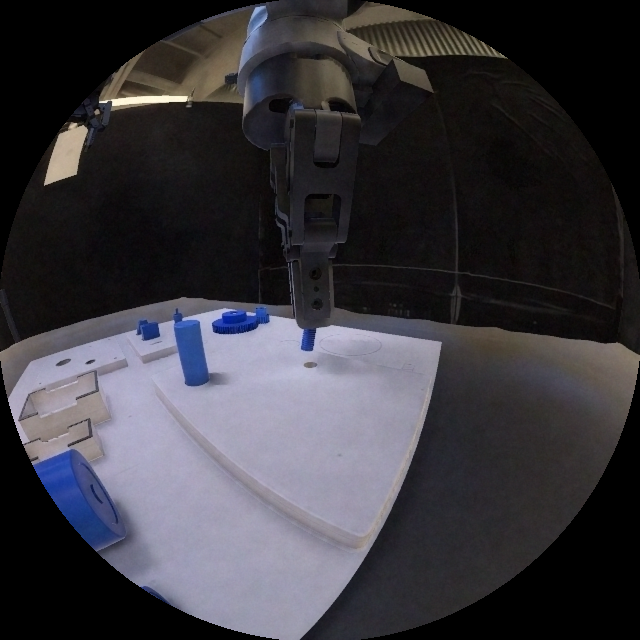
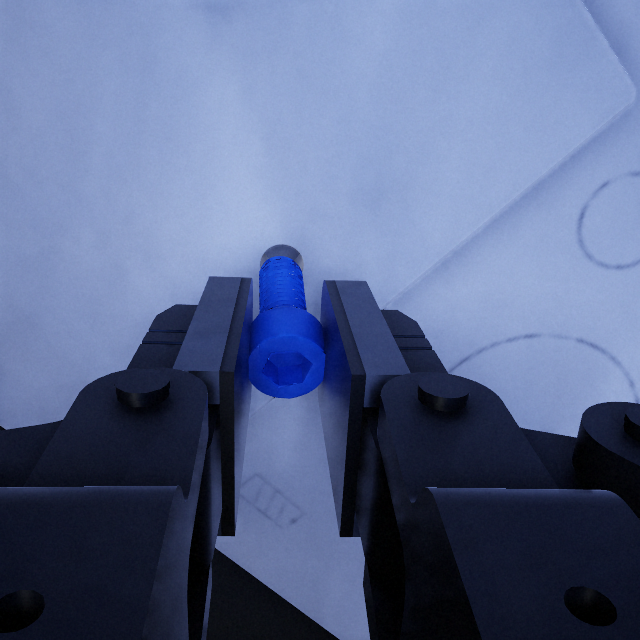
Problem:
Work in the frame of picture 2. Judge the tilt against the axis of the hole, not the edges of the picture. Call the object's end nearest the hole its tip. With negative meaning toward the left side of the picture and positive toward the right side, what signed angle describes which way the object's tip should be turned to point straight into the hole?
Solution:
+3°
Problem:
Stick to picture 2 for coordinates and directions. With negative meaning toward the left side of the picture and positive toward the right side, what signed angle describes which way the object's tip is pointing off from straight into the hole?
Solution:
-3°
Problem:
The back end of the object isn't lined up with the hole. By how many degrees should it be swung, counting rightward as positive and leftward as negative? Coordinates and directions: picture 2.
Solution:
-3°
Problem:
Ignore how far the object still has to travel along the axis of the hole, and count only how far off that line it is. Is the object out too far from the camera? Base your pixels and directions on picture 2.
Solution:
No
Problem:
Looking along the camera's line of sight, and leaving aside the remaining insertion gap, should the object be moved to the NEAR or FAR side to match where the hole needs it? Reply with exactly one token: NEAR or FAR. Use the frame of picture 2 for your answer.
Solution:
FAR
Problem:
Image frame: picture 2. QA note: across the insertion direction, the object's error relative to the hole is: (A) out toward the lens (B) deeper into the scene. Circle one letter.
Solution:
A
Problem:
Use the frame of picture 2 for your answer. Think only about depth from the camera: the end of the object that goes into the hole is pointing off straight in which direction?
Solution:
Toward the camera
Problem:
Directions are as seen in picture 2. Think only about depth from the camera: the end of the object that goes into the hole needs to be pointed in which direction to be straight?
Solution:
Away from the camera
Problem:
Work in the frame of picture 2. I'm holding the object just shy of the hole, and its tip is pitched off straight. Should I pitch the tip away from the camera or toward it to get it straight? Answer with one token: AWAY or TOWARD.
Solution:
AWAY
